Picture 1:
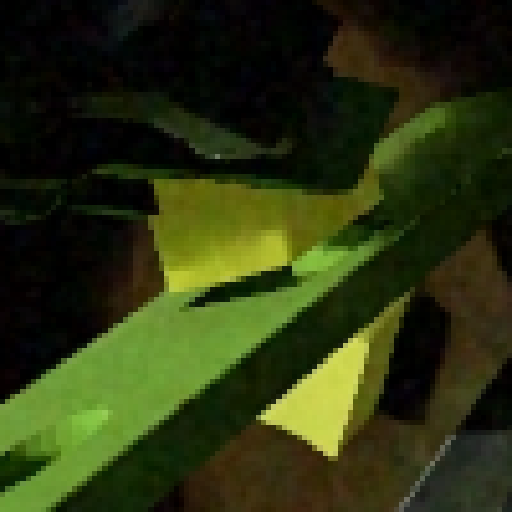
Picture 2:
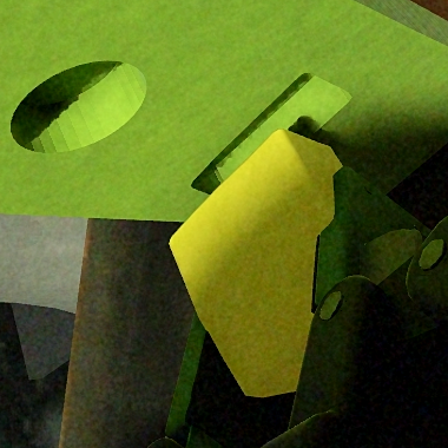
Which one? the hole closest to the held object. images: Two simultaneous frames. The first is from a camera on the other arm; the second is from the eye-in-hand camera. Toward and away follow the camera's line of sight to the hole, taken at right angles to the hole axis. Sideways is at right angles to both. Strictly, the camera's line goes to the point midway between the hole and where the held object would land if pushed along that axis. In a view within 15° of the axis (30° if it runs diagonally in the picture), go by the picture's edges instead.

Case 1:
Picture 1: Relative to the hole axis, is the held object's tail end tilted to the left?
Yes
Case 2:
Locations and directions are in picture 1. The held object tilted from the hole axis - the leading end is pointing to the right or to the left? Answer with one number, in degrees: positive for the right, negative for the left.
+3.5
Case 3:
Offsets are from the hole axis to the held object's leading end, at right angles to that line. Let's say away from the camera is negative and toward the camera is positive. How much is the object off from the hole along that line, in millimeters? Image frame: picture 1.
+9.6 mm
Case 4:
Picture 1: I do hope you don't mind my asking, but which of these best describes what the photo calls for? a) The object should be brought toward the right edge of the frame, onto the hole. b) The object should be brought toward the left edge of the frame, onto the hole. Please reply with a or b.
a
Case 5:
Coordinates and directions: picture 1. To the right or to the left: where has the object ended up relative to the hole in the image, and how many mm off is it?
To the left, 1.4 mm
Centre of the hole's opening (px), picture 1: (292, 262)
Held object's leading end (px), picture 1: (281, 246)
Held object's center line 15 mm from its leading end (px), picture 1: (266, 192)
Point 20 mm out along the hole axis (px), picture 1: (278, 188)
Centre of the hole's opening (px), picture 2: (268, 143)
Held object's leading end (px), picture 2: (244, 194)
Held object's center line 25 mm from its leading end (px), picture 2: (304, 303)
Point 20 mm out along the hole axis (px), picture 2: (315, 222)
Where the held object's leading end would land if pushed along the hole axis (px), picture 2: (226, 161)
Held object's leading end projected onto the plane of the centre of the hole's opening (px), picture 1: (287, 278)
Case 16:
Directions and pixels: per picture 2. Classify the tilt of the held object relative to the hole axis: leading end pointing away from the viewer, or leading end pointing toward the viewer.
Away
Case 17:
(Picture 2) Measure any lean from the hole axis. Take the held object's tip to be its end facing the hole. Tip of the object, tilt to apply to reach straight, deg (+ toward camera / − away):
3.5°
